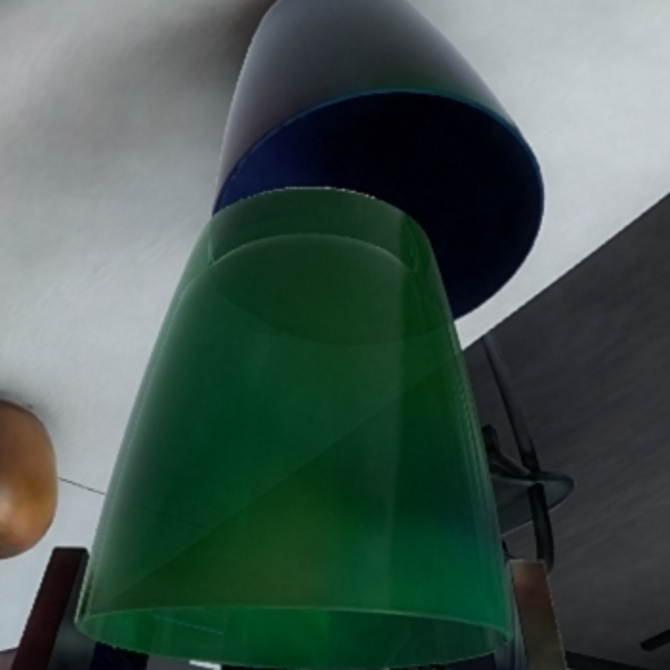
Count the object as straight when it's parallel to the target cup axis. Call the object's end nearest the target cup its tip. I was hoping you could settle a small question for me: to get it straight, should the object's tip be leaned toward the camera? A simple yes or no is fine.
No

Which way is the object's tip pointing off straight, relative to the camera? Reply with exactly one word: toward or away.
toward

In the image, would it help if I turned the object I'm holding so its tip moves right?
No

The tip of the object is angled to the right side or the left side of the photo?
It is angled to the right side.

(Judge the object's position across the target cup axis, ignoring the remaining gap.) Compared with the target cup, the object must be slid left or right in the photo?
Right

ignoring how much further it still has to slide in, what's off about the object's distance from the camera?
it's too close

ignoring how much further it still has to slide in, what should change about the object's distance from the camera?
make it farther
